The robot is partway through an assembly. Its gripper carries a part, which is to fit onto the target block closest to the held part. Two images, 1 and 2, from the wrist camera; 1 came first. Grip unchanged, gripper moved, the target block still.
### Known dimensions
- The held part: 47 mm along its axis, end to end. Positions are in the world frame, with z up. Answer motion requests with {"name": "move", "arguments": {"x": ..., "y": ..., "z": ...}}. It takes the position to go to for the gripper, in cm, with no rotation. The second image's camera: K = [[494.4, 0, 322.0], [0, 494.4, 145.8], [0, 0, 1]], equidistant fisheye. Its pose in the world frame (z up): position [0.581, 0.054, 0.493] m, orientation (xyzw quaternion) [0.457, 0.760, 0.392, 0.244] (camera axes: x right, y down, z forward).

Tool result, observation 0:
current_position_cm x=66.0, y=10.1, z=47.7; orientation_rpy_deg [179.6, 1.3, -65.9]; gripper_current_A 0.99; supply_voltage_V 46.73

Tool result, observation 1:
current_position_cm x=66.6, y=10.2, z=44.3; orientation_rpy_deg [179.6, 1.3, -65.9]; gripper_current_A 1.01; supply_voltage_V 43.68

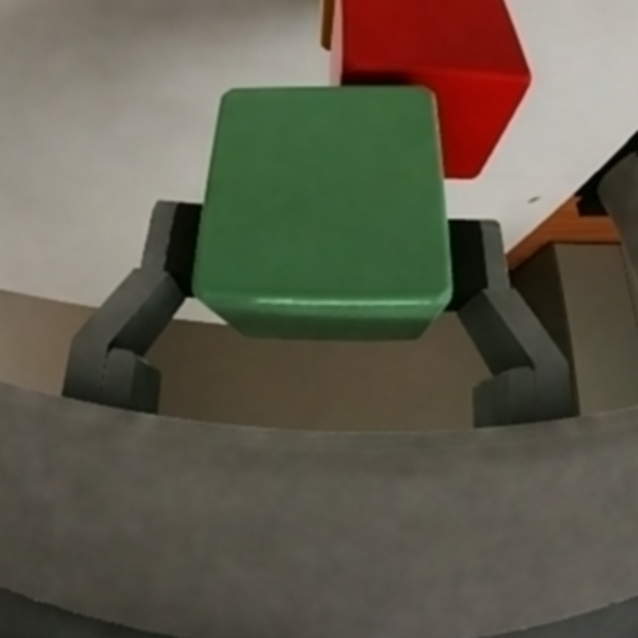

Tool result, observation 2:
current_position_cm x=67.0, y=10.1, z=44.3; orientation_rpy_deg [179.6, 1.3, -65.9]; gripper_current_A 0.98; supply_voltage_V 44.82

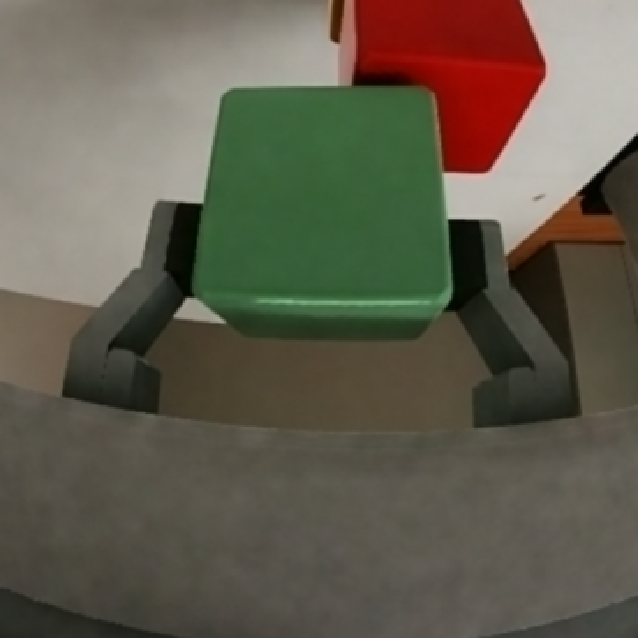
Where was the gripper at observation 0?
x=66.0, y=10.1, z=47.7

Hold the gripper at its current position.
{"name": "move", "arguments": {"x": 67.0, "y": 10.1, "z": 44.3}}
